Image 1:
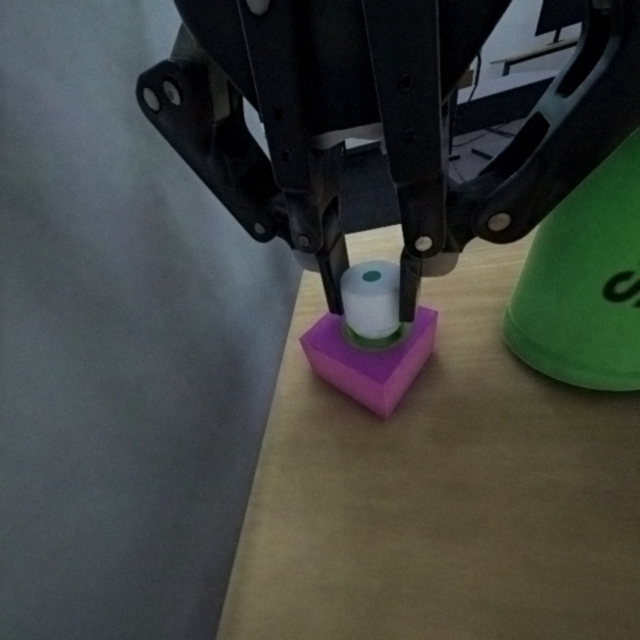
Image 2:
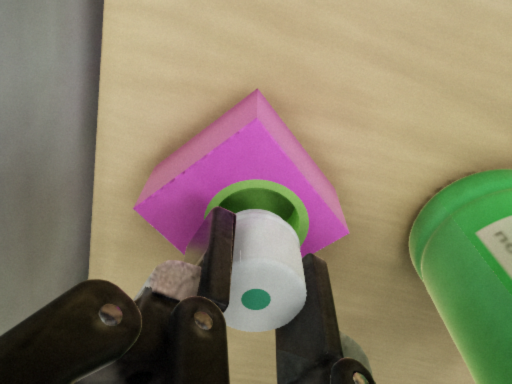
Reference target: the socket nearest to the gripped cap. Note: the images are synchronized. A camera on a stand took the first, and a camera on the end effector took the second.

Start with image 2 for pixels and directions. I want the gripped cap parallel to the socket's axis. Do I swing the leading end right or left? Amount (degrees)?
right, 1°
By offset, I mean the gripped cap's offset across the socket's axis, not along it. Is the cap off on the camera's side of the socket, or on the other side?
the other side
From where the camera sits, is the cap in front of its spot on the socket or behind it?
behind
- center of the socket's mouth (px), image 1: (375, 324)
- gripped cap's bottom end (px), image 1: (375, 321)
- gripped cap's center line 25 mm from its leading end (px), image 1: (372, 282)
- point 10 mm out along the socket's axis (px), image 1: (373, 311)
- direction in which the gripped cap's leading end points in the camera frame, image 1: [0.21, 0.72, 0.66]
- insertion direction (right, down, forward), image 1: [0.23, 0.72, 0.66]
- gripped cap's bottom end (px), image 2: (254, 238)
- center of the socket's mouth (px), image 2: (256, 225)
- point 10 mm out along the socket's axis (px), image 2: (255, 242)
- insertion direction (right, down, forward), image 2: [0.01, -0.51, 0.86]
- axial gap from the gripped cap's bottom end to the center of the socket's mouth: 4.9 mm
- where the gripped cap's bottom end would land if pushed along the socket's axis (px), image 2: (254, 230)
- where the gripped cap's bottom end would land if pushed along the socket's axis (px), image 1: (375, 327)
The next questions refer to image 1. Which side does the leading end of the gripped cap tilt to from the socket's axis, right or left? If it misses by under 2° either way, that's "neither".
neither
